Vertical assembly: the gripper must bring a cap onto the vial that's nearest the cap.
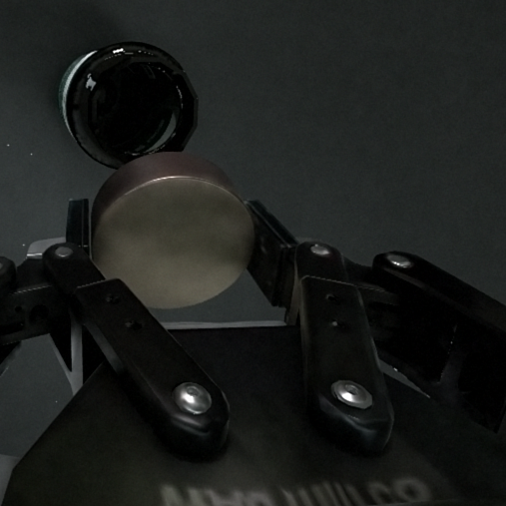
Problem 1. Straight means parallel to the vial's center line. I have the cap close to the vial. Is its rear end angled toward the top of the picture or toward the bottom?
Bottom
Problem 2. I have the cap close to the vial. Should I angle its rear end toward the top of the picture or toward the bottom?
Top
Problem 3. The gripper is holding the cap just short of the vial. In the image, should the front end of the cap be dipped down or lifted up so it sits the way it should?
down
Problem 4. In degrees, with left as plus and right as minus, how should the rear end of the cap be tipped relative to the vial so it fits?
-7°
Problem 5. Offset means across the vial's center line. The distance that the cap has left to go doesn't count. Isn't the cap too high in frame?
No
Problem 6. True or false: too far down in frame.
True
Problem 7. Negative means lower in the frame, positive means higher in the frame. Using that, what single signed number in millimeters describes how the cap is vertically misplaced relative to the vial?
-35.1 mm
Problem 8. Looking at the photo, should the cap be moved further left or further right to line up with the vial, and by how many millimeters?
Further right, 1.6 mm
